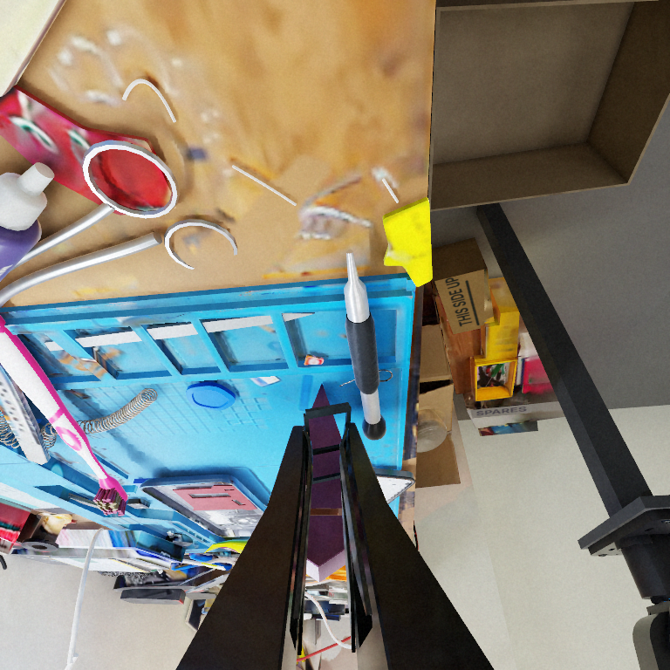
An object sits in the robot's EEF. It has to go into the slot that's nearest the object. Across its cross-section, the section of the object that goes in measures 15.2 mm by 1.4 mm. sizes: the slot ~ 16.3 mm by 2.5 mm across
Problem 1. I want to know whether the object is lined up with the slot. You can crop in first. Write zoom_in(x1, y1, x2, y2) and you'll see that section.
zoom_in(230, 370, 390, 530)
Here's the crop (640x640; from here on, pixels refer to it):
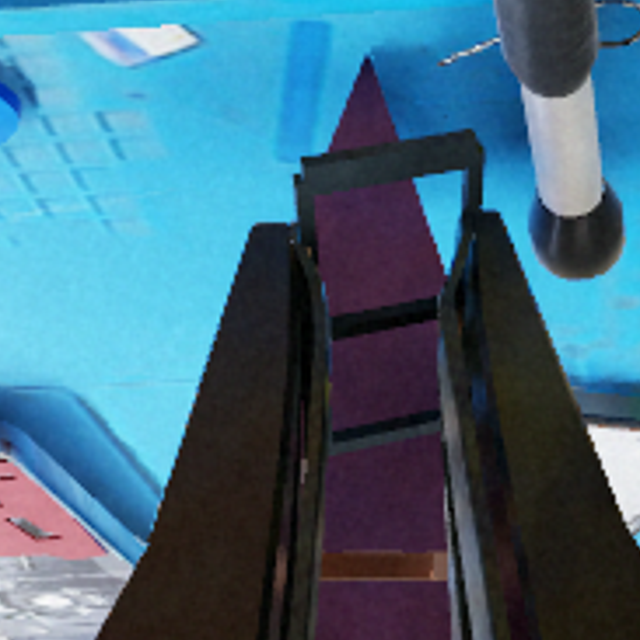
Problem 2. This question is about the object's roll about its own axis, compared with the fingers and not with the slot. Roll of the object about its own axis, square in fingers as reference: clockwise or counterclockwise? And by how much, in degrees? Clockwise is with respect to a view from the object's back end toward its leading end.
Counterclockwise, 14°
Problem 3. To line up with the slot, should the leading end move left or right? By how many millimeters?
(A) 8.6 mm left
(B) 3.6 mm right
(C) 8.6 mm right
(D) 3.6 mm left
D
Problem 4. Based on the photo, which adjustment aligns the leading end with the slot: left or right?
Left
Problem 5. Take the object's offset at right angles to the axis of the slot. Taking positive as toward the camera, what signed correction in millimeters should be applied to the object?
+2.5 mm
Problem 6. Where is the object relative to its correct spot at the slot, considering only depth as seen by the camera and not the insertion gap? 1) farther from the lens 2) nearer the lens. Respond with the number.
1
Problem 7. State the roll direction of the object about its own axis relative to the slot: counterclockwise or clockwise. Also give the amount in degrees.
Counterclockwise, 15°
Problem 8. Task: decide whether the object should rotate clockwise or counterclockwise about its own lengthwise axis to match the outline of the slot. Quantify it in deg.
Clockwise, 15°
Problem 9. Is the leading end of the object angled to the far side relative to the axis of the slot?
No
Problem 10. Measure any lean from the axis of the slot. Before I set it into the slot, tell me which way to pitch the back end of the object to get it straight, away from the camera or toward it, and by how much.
Toward the camera by 22°
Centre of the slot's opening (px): [356, 566]
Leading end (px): [392, 435]
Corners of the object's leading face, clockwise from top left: [314, 446], [464, 413], [469, 425], [318, 458]
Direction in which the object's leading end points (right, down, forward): [-0.01, 0.89, 0.46]
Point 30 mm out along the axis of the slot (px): [353, 471]
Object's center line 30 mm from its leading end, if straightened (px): [395, 296]
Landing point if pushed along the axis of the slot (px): [390, 540]
